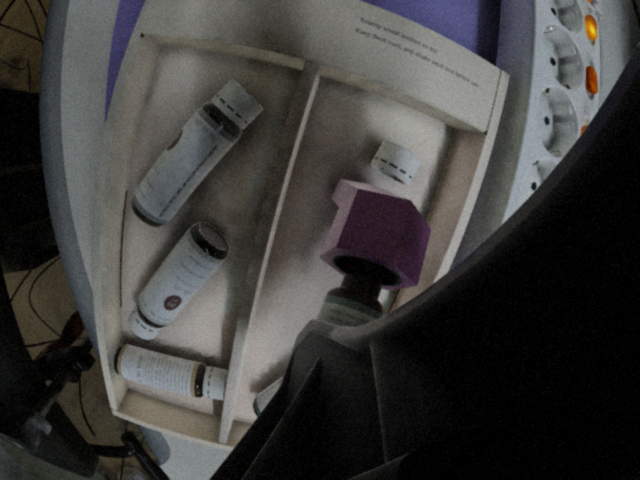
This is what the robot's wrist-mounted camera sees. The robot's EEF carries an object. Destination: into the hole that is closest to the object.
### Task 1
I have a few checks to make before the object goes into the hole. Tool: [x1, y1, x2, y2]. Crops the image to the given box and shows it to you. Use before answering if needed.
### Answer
[290, 240, 400, 350]
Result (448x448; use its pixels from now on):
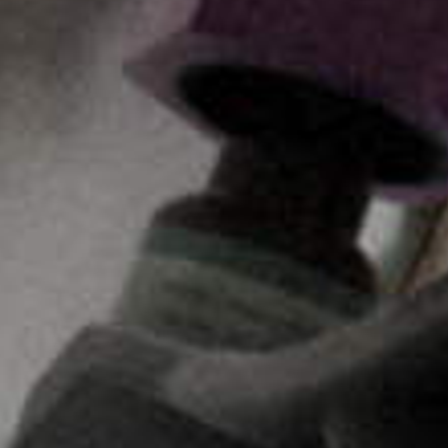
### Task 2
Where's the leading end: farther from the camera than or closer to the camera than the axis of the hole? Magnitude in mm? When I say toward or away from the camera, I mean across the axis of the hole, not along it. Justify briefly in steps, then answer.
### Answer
Leading end at (296, 172), hole at (312, 130)
Gap along the axis ≈ 2.9 mm
Pushed straight in, it lands at (305, 145)
Its miss has a component of 17.3 px farther from the camera
Scale that way ≈ 3.01 px/mm
Offset = 17.3 / 3.01 = 5.7 mm
=> farther, 5.7 mm
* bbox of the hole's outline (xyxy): [186, 68, 442, 183]
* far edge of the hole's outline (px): (301, 164)
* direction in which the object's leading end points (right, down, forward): [0.36, -0.87, 0.34]
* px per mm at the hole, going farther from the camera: 3.2
